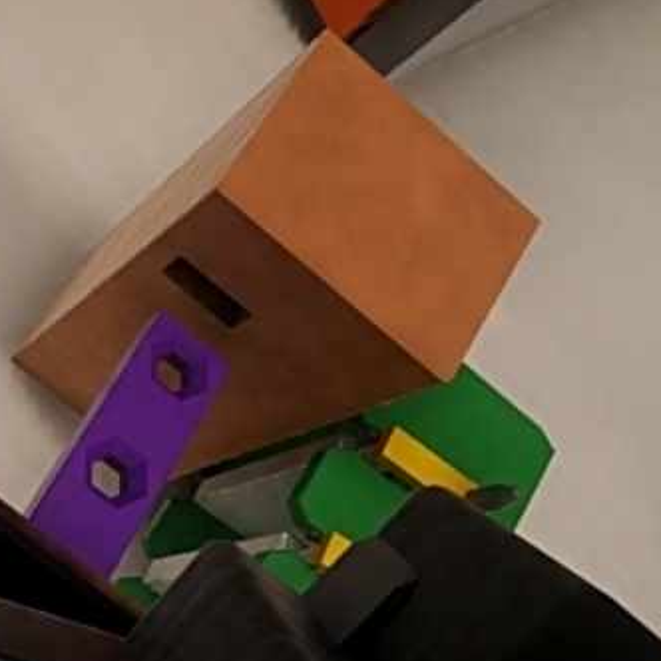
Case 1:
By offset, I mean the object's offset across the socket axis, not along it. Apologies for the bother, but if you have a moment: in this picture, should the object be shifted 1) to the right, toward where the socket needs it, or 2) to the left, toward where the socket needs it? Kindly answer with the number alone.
2

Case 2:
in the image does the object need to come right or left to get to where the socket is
left

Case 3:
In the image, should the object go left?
Yes

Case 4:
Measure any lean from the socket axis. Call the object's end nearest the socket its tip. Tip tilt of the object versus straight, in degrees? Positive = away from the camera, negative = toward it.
+10°

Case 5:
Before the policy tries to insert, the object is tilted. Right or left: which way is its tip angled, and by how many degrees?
Left, 2 degrees

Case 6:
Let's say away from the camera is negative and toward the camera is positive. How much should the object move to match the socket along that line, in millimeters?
+2 mm

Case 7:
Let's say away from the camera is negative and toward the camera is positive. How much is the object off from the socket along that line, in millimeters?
-2 mm
